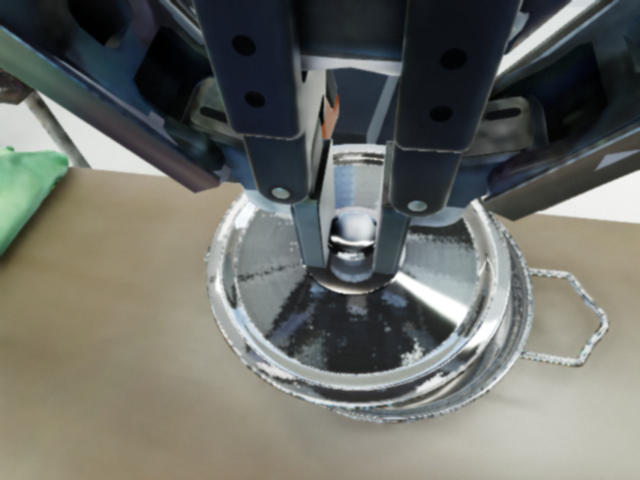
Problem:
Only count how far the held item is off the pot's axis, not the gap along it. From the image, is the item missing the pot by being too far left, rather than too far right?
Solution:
Yes
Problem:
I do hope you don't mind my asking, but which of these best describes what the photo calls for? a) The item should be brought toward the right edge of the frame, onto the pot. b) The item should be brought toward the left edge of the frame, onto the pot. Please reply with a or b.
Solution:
a
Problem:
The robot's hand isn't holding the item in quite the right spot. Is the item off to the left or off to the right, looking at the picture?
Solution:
It's off to the left.
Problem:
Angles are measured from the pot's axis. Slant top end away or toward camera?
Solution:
away
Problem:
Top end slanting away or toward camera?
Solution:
toward
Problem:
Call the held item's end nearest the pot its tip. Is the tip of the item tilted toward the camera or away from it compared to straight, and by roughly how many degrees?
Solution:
Away from the camera, 4°
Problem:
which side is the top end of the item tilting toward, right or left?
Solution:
right
